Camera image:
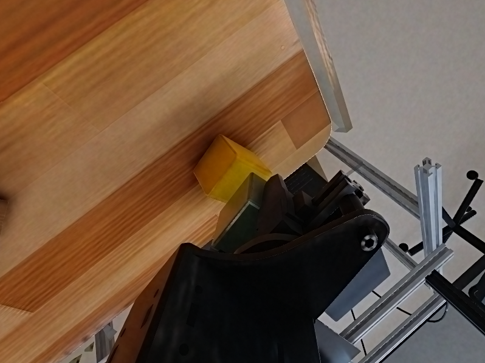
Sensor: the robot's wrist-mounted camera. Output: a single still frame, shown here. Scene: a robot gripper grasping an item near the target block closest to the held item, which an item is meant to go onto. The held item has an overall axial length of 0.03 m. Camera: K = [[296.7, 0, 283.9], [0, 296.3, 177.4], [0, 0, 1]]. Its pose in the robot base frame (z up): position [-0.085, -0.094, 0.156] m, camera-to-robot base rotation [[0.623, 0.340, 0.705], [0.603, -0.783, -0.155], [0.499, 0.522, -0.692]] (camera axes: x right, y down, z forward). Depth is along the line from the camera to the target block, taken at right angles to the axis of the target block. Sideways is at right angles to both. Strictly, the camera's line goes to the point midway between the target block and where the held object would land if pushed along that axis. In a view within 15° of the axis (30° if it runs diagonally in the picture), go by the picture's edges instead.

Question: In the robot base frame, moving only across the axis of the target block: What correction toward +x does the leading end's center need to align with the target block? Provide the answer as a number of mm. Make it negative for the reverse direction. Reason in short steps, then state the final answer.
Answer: Move to the right ≈ -0.5 mm, along [0.38, 0.92, 0.00]
Move away from the viewer ≈ -0.4 mm, along [0.92, -0.38, 0.00]
x: -0.5 × 0.38 + -0.4 × 0.92 = -0.6 mm
Final answer: -0.6
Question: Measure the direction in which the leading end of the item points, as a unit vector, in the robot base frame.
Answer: [0.46, 0.14, -0.88]
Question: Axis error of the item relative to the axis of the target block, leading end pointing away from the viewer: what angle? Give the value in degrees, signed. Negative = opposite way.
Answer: 23
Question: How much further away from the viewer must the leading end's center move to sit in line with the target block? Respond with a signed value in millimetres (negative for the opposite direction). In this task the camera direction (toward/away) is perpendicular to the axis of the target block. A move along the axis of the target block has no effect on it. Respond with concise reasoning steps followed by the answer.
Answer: Leading end at [258, 206], target block at [242, 185]
Gap along the axis ≈ 19.9 mm
Pushed straight on, it lands at [243, 185]
Its miss has a component of 0.5 px away from the viewer
Scale that way ≈ 1.31 px/mm
Offset = 0.5 / 1.31 = 0.4 mm
Final answer: -0.4
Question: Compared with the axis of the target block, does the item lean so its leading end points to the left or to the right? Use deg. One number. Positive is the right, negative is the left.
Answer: 18
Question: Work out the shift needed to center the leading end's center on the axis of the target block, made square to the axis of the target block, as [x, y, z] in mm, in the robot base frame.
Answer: [-0.5, -0.3, 0.0]
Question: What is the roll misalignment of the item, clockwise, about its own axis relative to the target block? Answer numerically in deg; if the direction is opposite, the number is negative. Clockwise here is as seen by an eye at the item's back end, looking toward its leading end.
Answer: -3
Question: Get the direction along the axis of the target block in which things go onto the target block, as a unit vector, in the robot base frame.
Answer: [0.00, 0.00, -1.00]
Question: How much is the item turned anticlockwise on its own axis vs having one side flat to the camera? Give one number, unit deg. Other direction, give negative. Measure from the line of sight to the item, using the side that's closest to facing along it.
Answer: -34
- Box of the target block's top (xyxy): [207, 155, 274, 211]
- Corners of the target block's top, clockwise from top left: [237, 155], [274, 175], [246, 211], [207, 197]
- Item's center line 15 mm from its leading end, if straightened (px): [272, 224]
